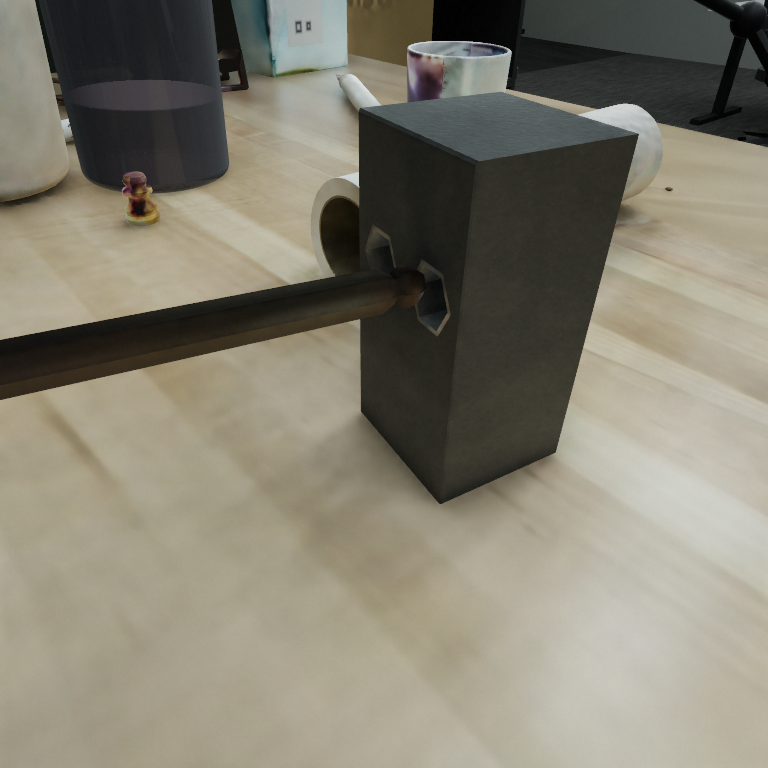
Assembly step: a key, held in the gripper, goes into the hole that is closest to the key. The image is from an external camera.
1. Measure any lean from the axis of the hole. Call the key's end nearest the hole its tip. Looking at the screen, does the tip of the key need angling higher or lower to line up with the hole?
Higher
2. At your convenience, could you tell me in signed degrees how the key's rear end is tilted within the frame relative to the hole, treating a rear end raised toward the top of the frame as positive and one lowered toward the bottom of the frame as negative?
+3°
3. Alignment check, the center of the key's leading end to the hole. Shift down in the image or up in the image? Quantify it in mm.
4 mm down
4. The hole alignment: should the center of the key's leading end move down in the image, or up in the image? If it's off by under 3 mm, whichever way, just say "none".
Down
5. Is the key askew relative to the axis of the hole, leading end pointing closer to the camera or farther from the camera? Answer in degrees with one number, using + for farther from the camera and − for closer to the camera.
3
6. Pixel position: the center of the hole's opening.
(429, 298)
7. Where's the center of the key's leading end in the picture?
(419, 283)
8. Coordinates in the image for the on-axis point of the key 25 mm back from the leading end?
(322, 303)
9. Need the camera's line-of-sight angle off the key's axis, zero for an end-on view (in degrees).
57
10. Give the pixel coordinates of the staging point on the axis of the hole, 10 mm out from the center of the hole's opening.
(393, 308)
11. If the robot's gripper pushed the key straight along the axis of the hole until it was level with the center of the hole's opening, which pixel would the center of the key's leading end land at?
(426, 281)
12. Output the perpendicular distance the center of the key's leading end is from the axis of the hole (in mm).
4
